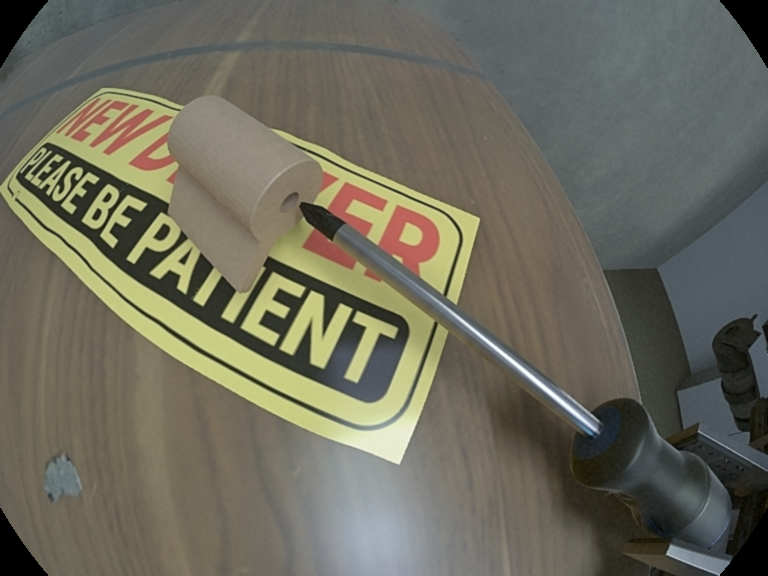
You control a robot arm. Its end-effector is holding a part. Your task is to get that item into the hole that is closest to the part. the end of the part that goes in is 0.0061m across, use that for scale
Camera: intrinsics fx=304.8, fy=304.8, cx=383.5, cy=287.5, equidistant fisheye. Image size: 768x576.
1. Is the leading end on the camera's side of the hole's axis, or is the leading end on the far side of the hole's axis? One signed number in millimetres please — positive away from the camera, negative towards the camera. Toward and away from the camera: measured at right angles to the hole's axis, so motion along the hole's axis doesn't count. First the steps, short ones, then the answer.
Leading end at (301, 204), hole at (289, 202)
Gap along the axis ≈ 2.5 mm
Pushed straight in, it lands at (294, 198)
Its miss has a component of 1.5 px away from the camera
Scale that way ≈ 1.75 px/mm
Offset = 1.5 / 1.75 = 0.9 mm
Answer: +0.9
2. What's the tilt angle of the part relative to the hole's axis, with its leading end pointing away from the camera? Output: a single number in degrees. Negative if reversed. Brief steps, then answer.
If it were straight, the part would be seen about 63° from end-on
It's seen about 61° from end-on
Its tail end leans 63 - 61 = 2° towards the camera, so its leading end points away from the camera
Answer: +2
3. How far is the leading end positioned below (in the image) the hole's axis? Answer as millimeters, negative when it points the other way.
-1.6
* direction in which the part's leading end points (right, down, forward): [-0.79, -0.61, 0.13]
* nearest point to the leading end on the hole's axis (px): (296, 208)
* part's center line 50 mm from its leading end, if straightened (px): (453, 328)
